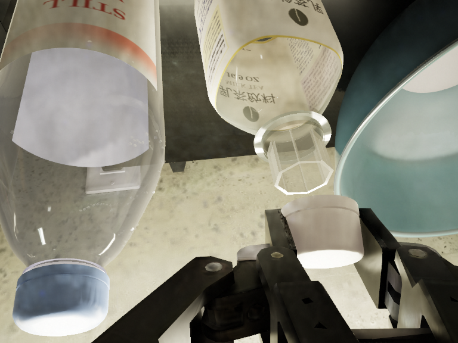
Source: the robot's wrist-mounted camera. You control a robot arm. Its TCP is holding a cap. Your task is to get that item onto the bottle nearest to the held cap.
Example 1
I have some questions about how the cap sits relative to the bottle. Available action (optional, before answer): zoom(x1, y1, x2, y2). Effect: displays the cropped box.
zoom(250, 150, 400, 300)
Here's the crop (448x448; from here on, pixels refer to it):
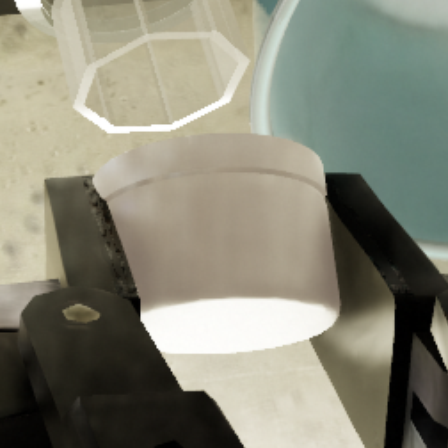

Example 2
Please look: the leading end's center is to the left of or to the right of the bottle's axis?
right

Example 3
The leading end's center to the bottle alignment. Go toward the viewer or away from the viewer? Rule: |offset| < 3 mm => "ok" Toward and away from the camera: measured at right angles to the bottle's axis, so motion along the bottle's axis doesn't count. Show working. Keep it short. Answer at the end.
Leading end at (205, 176), bottle at (160, 84)
Gap along the axis ≈ 12.8 mm
Pushed straight on, it lands at (181, 95)
Its miss has a component of 16.3 px away from the viewer
Scale that way ≈ 4.0 px/mm
Offset = 16.3 / 4.0 = 4.1 mm
=> toward

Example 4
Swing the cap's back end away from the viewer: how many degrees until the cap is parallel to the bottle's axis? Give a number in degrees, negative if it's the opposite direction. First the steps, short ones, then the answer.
If it were straight, the cap would be seen about 62° from end-on
It's seen about 69° from end-on
Its back end leans 69 - 62 = 7° away from the viewer, so its leading end points toward the viewer
=> -7
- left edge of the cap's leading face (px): (93, 188)
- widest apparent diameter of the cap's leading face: 231 px
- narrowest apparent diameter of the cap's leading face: 81 px
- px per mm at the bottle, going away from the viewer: 4.1
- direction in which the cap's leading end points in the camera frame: [-0.01, -0.89, 0.45]
